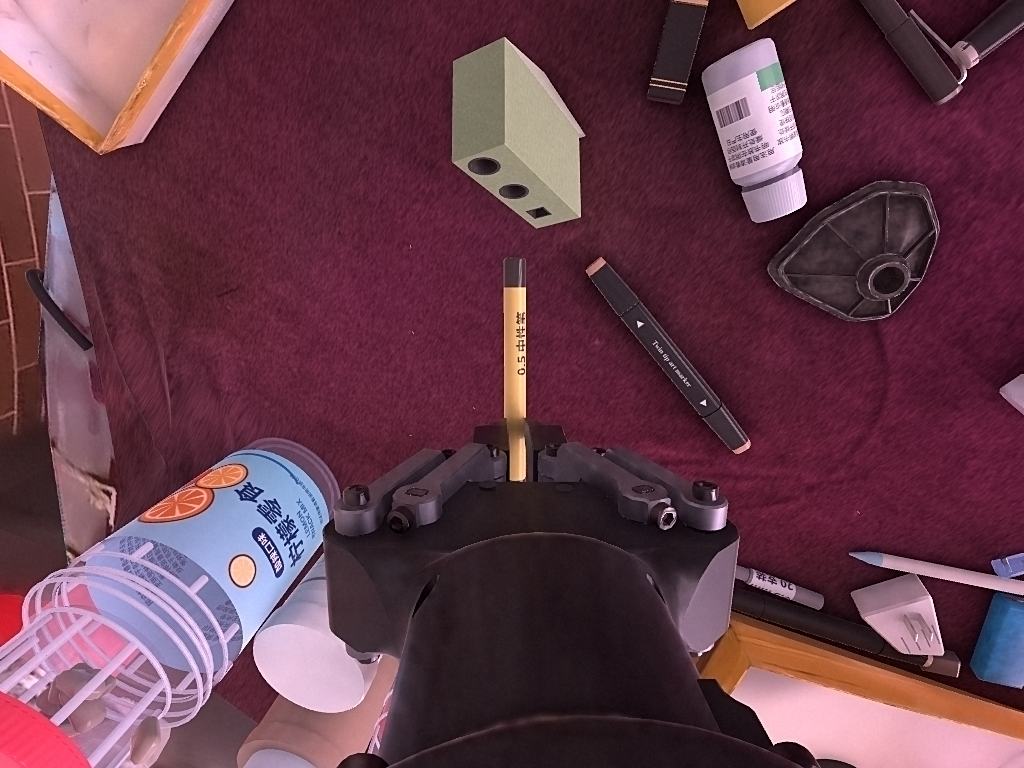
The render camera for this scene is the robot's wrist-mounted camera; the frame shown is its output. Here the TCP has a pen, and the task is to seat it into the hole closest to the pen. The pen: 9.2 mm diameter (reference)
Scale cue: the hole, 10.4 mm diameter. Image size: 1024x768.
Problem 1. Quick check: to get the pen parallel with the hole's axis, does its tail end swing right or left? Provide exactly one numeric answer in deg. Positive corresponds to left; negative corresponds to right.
-0.2
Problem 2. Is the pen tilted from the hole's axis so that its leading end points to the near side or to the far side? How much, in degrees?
18.1° to the near side
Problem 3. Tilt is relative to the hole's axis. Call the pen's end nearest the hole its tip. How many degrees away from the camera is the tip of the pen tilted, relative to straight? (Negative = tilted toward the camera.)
-18.1°
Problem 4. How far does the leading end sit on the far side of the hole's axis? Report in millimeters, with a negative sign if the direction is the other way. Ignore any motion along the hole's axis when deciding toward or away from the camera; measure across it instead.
-6
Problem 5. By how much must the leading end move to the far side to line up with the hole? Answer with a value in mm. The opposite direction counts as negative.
+6
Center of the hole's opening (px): (513,191)
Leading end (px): (514,257)
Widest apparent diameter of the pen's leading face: 22 px
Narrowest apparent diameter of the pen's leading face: 1 px
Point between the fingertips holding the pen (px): (515,422)
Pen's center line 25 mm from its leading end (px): (514,319)
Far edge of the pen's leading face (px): (514,258)
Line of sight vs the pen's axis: 86.6°
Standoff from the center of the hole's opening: 32 mm
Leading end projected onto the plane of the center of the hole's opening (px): (514,184)
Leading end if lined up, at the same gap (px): (514,262)
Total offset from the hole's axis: 6 mm
